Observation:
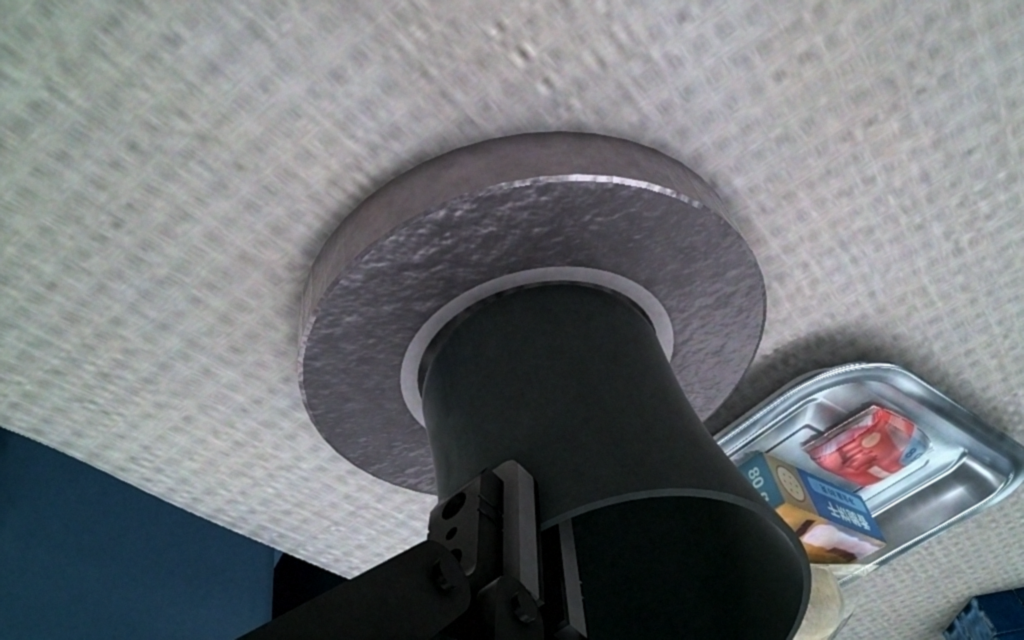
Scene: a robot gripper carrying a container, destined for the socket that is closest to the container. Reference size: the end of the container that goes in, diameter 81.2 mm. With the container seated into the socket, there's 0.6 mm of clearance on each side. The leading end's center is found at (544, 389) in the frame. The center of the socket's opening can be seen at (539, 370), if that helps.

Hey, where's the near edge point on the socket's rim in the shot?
(518, 285)

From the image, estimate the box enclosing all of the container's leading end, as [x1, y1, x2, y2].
[423, 283, 660, 481]

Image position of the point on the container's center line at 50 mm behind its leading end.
(584, 494)

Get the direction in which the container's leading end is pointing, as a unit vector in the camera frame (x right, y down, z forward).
[-0.19, -0.51, 0.84]

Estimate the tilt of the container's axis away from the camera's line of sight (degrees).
38.4°

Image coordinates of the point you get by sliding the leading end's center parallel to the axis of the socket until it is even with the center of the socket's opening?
(539, 368)

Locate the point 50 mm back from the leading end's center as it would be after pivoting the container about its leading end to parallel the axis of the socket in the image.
(577, 522)

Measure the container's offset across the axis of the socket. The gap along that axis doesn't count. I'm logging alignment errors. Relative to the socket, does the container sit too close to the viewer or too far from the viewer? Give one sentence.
It sits too close to the viewer.

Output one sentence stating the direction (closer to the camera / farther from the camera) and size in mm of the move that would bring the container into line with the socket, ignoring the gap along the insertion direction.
Move it 1.2 mm farther from the camera.

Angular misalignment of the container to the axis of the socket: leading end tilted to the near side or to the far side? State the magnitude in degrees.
Far side, 13.4°

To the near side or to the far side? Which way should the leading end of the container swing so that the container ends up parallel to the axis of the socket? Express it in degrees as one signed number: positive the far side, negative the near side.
-13.4

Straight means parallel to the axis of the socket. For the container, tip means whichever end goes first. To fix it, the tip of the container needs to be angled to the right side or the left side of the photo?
It needs to be angled to the right side.

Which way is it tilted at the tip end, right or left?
left
